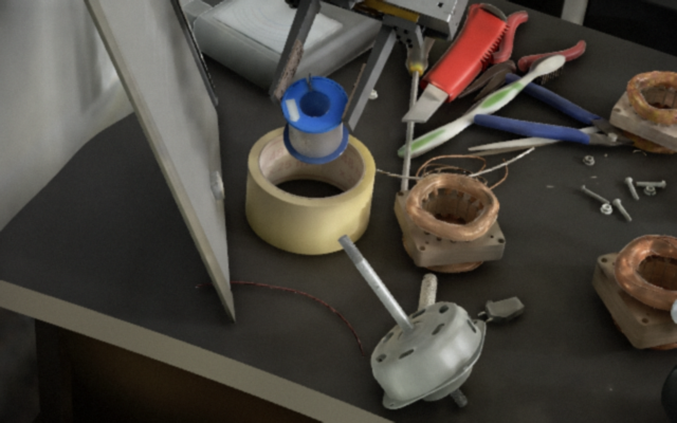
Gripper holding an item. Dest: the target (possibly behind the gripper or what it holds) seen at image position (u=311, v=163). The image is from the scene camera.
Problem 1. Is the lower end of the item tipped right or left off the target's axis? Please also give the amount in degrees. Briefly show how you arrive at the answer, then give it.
Lower end at (315, 136)
30 mm back along its center line: (315, 114)
If it were straight, that would be at (319, 105)
The difference has a component of 2.8 px left
At about 1.35 px/mm, that's 2.8 / 1.35 = 2.1 mm
Its upper end leans asin(2.1 / 30) = 4° that way, so its lower end points right
Final answer: 4° right

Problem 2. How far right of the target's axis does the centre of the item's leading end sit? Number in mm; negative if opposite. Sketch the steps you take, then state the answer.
Lower end at (315, 136), target at (311, 163)
Gap along the axis ≈ 22.6 mm
Pushed straight in, it lands at (313, 159)
Its miss has a component of 1.2 px right
Scale that way ≈ 1.31 px/mm
Offset = 1.2 / 1.31 = 0.9 mm
Final answer: 0.9

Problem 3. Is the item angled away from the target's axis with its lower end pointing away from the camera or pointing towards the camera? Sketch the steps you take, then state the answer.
If it were straight, the item would be seen about 51° from end-on
It's seen about 33° from end-on
Its upper end leans 51 - 33 = 18° towards the camera, so its lower end points away from the camera
Final answer: away

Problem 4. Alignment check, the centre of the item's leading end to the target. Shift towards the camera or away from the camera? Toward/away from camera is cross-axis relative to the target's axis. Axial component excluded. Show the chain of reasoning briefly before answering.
Lower end at (315, 136), target at (311, 163)
Gap along the axis ≈ 22.6 mm
Pushed straight in, it lands at (313, 159)
Its miss has a component of 4.2 px away from the camera
Scale that way ≈ 0.83 px/mm
Offset = 4.2 / 0.83 = 5.1 mm
Final answer: towards

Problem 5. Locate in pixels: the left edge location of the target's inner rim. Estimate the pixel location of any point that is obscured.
(259, 158)

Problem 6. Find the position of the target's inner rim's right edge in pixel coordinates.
(364, 169)

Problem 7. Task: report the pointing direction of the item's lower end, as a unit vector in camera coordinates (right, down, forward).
[0.00, 0.50, 0.86]

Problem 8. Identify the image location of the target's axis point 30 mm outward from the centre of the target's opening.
(315, 133)
